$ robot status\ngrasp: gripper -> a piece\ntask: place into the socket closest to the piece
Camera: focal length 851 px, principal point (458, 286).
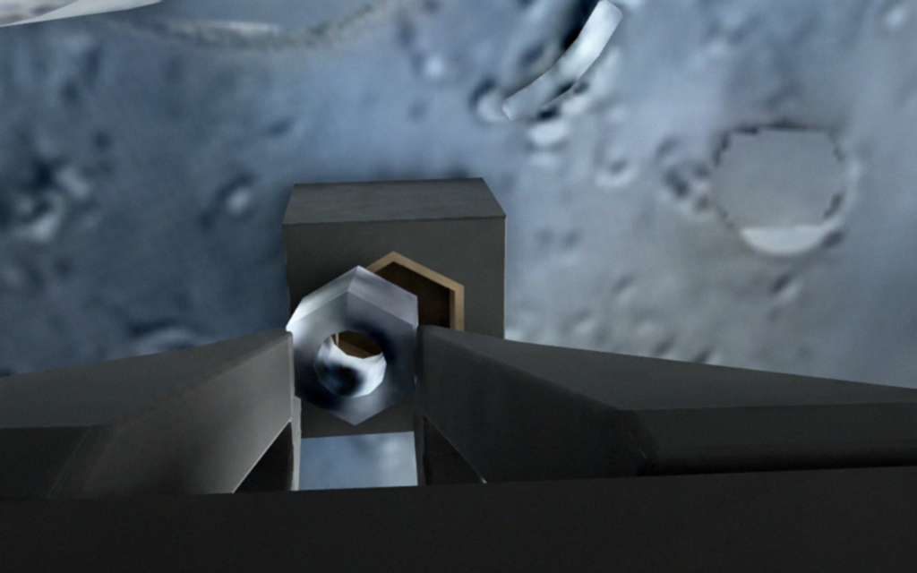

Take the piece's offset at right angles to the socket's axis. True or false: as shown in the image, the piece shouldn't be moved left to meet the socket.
True
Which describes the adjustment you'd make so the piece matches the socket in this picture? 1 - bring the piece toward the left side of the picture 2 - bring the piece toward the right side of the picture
2
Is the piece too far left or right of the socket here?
left
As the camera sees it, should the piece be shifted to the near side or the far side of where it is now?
the far side
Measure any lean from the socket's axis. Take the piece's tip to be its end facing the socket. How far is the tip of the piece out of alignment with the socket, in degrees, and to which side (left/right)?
6 degrees, right
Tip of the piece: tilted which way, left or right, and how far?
6° to the right
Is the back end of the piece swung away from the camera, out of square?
No
